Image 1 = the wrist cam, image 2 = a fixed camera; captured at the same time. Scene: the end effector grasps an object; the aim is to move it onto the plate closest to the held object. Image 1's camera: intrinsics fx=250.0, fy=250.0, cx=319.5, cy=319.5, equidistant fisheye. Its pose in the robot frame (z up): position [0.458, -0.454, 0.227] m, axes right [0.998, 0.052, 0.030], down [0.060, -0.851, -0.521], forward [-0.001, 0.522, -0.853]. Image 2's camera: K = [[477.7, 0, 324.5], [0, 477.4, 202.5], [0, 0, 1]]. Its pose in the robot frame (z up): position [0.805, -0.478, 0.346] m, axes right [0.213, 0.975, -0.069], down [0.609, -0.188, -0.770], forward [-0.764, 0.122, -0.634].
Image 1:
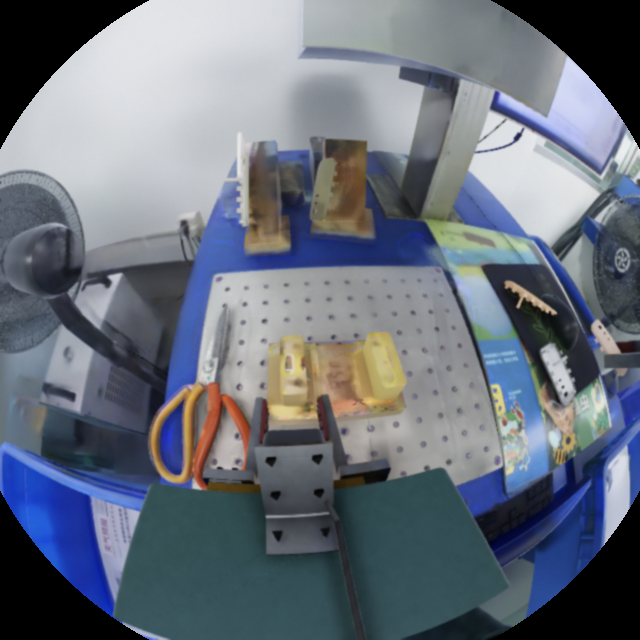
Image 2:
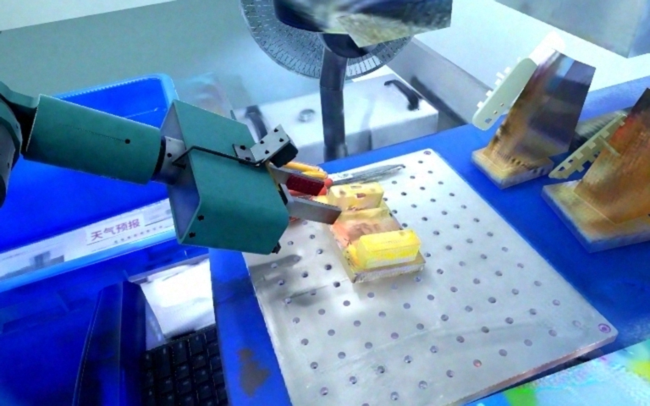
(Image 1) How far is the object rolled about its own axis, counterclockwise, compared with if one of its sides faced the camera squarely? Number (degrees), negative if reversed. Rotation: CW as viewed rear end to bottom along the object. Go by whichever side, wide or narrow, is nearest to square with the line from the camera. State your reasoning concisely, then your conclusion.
Across its bottom, its midline runs from (268, 385) to (391, 377)
Square to the camera, that would run from (272, 367) to (393, 394)
So it's rolled about 19° counterclockwise
Answer: 19

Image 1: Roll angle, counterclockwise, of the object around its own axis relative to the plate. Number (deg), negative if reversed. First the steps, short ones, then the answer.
Across its bottom, its midline runs from (268, 385) to (391, 377)
Matched to the plate, that would run from (268, 384) to (391, 378)
So it's rolled about 0°
Answer: 0

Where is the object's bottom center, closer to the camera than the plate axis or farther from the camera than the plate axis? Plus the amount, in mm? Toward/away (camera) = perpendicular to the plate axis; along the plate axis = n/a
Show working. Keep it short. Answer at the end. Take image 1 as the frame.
Image 1: bottom at (332, 382), plate at (348, 368)
Image 2: bottom at (364, 236), plate at (388, 256)
Let g be the gap along the axis, d the offset away from image 1's camera, and s the offset to the right in image 1
s ≈ -9.9 mm
In image 1 it looks -16.1 mm out along the axis: 0.37 g + 0.93 d + 0.05 s = -16.1
In image 2 it looks 18.6 mm out along the axis: 0.7 g + 0.03 d - 0.72 s = 18.6
Solving: g = 17.4 mm, d = -23.7 mm
Answer: closer, 23.7 mm

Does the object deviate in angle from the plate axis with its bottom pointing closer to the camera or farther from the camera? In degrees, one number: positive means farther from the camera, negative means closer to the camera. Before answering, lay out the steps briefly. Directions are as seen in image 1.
Bottom at (332, 382)
30 mm back along its center line: (337, 363)
If it were straight, that would be at (335, 371)
The difference has a component of 8.1 px farther from the camera
At about 1.21 px/mm, that's 8.1 / 1.21 = 6.7 mm
Its rear end leans asin(6.7 / 30) = 13° that way, so its bottom points closer to the camera
Answer: -13
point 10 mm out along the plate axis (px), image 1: (350, 365)
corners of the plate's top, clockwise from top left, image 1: (213, 274), (441, 266), (504, 466), (192, 510)
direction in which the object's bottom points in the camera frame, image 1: [-0.07, 0.70, 0.71]
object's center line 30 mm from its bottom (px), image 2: (370, 213)
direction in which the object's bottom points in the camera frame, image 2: [-0.16, 0.77, 0.61]
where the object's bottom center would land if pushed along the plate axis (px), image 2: (364, 249)
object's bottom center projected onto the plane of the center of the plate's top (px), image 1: (331, 388)
